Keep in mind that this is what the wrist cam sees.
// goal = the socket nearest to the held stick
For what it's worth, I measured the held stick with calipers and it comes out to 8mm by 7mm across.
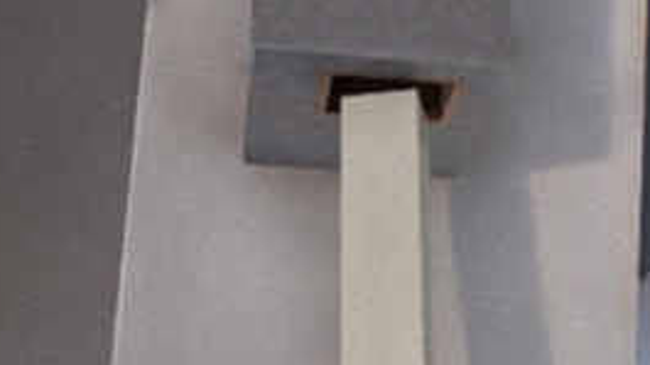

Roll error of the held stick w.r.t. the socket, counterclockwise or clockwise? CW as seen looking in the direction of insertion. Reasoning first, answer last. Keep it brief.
Across its leading end, its midline runs from (347, 115) to (422, 107)
Matched to the socket, that would run from (347, 109) to (422, 113)
So it's rolled about 16° counterclockwise
Final answer: counterclockwise

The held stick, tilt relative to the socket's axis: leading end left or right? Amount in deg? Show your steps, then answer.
Leading end at (385, 111)
20 mm back along its center line: (387, 277)
If it were straight, that would be at (377, 294)
The difference has a component of 9.3 px right
At about 9.78 px/mm, that's 9.3 / 9.78 = 1.0 mm
Its tail end leans asin(1.0 / 20) = 3° that way, so its leading end points left
Final answer: left, 3°

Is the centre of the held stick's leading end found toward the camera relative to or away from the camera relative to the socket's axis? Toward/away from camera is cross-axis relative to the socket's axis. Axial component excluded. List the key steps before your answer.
Leading end at (385, 111), socket at (388, 98)
Gap along the axis ≈ 3.3 mm
Pushed straight in, it lands at (386, 81)
Its miss has a component of 16.6 px toward the camera
Scale that way ≈ 3.23 px/mm
Offset = 16.6 / 3.23 = 5.1 mm
Final answer: toward

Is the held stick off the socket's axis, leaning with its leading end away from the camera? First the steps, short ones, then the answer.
If it were straight, the held stick would be seen about 70° from end-on
It's seen about 56° from end-on
Its tail end leans 70 - 56 = 14° toward the camera, so its leading end points away from the camera
Final answer: yes

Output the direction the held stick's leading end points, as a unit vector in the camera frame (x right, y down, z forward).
[-0.03, -0.90, 0.44]

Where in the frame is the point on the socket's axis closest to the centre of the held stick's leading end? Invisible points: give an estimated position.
(387, 127)
